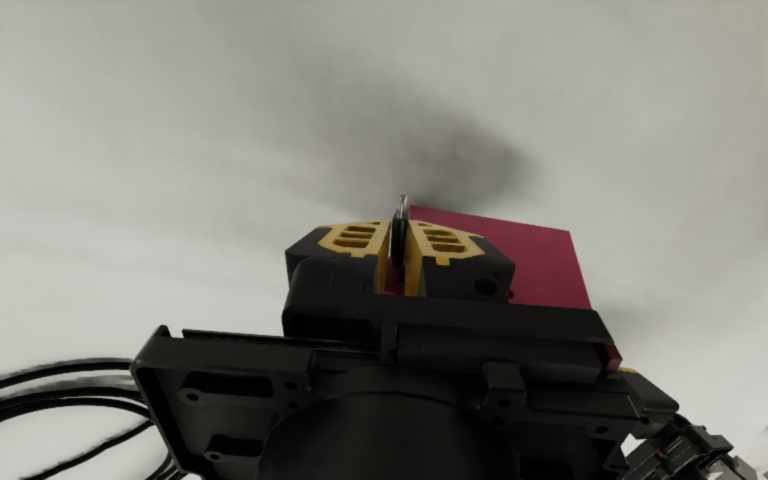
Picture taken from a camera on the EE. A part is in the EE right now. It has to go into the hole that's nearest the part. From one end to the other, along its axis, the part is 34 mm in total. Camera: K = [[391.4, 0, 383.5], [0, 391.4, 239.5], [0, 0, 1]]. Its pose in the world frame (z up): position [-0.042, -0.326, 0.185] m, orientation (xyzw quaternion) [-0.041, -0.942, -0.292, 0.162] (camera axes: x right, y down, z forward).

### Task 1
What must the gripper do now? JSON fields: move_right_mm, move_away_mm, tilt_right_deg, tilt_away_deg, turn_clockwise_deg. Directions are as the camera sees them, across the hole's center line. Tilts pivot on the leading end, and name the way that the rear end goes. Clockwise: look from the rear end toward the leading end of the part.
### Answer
{"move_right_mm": 3.5, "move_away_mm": -3.5, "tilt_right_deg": 0, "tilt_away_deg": 1, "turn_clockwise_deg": 0}
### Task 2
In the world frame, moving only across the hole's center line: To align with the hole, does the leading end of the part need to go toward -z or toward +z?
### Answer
+z
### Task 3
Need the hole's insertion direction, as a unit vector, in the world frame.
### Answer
[0.04, 1.00, 0.00]
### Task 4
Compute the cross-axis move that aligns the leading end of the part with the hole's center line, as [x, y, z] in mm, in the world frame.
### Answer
[-1.7, 0.1, 4.6]
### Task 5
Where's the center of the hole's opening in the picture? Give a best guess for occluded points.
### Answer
(403, 273)
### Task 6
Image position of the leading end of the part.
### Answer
(397, 265)
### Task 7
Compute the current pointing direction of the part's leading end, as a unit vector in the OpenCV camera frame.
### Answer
[-0.05, 0.82, 0.57]
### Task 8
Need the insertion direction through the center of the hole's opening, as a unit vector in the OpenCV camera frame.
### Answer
[-0.05, 0.83, 0.55]
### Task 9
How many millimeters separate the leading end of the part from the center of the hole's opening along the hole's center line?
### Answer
1.6 mm
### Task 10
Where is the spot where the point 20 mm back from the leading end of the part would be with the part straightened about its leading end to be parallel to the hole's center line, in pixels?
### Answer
(400, 227)
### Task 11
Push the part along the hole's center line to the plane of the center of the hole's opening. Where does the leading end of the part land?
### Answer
(396, 268)
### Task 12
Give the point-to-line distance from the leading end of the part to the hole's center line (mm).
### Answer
4.9
